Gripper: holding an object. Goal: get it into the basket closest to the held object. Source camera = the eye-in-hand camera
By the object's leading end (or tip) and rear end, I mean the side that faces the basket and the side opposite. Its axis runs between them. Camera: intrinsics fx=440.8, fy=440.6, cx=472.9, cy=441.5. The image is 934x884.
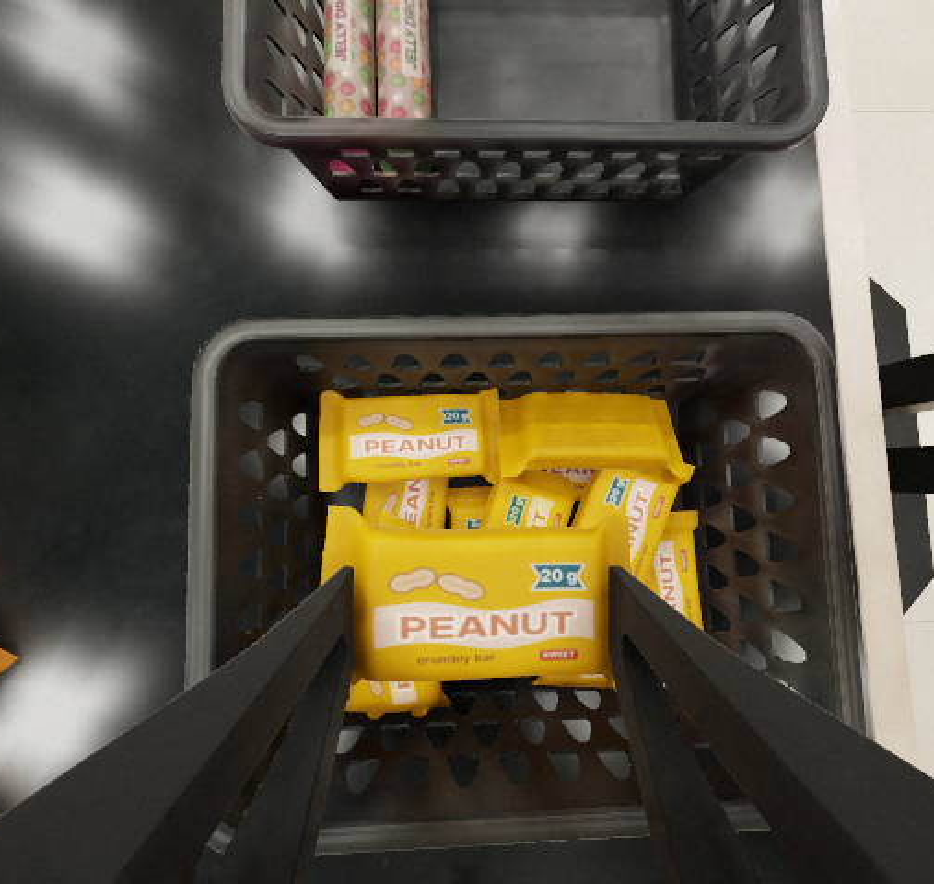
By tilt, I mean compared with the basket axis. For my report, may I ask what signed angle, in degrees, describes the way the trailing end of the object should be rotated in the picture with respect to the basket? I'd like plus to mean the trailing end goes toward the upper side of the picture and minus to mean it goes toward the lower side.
+7°
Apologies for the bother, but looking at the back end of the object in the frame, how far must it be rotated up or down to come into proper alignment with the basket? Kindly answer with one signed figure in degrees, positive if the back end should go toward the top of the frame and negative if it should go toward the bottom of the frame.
+7°
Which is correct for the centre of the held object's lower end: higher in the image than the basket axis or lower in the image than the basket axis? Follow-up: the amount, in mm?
Lower, 1.7 mm
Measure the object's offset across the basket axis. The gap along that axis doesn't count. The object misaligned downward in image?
Yes
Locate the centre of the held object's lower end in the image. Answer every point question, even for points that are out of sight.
x=480, y=591
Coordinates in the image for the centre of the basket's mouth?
x=528, y=567
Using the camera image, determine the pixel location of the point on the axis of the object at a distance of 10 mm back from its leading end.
x=483, y=608
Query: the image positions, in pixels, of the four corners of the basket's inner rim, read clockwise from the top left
x=213, y=339, x=812, y=330, x=852, y=802, x=204, y=839
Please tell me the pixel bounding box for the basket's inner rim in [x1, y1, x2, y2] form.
[204, 330, 852, 839]
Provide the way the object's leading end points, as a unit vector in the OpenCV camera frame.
[-0.05, -0.04, 1.00]
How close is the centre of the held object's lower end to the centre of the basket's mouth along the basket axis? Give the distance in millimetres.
Can't tell exactly from nearly end-on: roughly 12 to 27 mm. A look from the side would settle it.
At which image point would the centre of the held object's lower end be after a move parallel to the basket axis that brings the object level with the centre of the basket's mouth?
x=477, y=573
